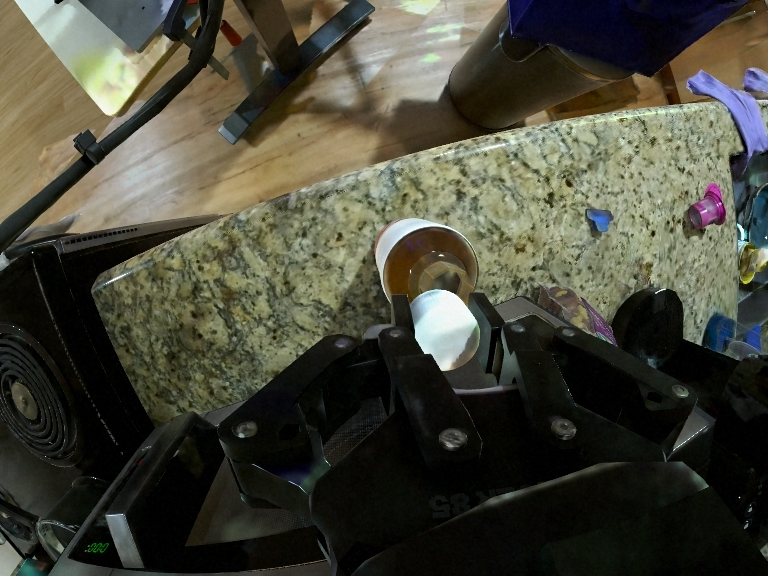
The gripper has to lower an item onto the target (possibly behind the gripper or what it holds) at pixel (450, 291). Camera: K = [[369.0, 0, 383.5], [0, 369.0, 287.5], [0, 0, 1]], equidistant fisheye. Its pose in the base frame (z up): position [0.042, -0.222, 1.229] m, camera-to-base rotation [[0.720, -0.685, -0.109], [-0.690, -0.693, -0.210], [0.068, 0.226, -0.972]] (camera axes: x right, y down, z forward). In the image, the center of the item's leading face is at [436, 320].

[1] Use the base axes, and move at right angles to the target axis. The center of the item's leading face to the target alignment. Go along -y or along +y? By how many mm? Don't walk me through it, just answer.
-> +y, 0.3 mm
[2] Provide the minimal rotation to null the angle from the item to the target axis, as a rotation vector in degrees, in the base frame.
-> [-2, 5, 0]
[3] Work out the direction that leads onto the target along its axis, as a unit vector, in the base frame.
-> [0.00, 0.00, -1.00]
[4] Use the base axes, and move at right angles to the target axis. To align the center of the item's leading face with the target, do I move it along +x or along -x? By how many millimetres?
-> +x, 14.2 mm
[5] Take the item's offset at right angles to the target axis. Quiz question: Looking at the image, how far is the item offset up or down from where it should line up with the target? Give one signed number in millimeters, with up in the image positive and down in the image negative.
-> -10.0 mm
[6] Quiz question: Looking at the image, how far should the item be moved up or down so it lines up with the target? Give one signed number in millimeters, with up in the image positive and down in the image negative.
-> +10.0 mm
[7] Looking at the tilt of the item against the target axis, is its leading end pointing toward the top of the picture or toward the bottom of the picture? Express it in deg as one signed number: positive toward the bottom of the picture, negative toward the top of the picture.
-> -5.1
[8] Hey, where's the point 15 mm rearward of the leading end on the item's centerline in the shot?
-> [441, 333]
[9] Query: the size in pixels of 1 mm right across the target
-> 1.9
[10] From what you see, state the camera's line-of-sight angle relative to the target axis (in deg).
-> 19.8 degrees
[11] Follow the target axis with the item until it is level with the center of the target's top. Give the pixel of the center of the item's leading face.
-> [430, 311]
